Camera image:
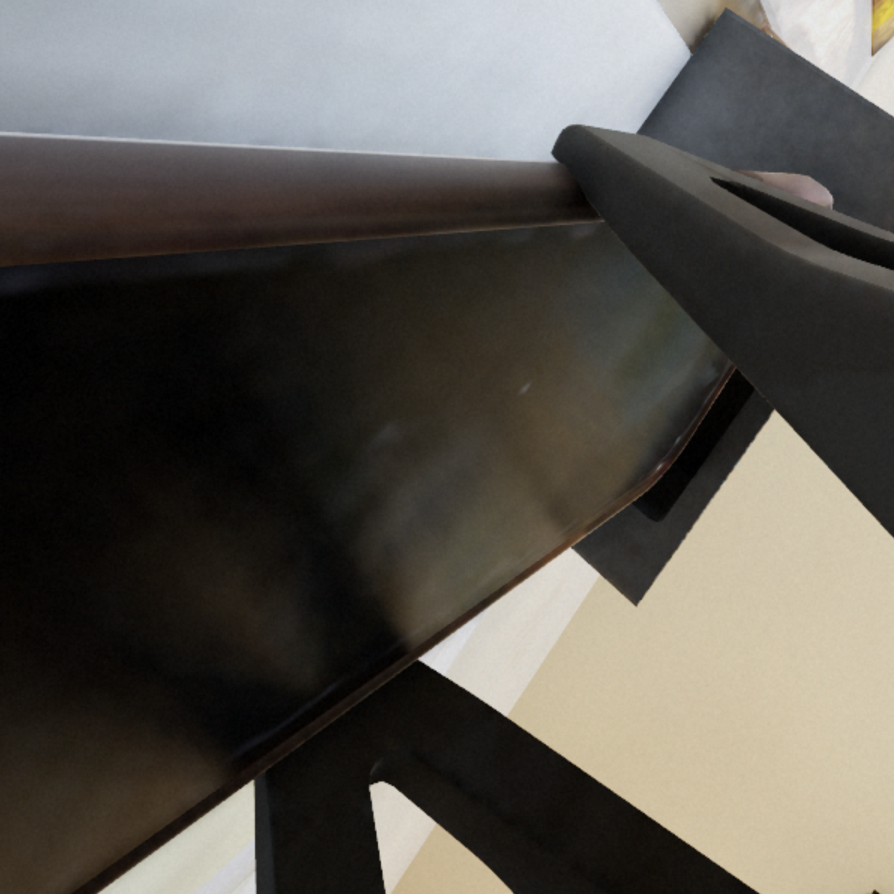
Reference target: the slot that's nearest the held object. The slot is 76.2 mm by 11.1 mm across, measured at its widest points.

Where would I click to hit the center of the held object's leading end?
(738, 330)
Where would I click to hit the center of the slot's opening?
(741, 363)
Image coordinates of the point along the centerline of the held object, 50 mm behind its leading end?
(596, 393)
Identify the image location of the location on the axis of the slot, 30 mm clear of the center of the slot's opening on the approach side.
(710, 385)
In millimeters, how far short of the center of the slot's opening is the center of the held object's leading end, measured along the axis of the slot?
Can't tell exactly from nearly end-on: probably 0 to 11 mm. A look from the side would help.
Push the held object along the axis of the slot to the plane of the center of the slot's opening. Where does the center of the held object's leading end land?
(743, 327)
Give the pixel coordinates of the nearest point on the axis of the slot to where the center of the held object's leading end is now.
(735, 367)
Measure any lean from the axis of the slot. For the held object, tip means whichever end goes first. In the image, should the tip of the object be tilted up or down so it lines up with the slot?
down
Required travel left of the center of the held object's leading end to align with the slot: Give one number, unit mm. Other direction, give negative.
0
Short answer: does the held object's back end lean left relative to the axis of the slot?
yes
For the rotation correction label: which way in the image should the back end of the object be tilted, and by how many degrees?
Right, 13.3°
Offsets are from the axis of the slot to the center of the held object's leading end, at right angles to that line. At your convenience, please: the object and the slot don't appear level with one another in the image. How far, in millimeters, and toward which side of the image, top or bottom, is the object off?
Toward the top, 7 mm
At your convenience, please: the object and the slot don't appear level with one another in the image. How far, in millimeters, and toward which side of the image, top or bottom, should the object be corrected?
Toward the bottom, 7 mm
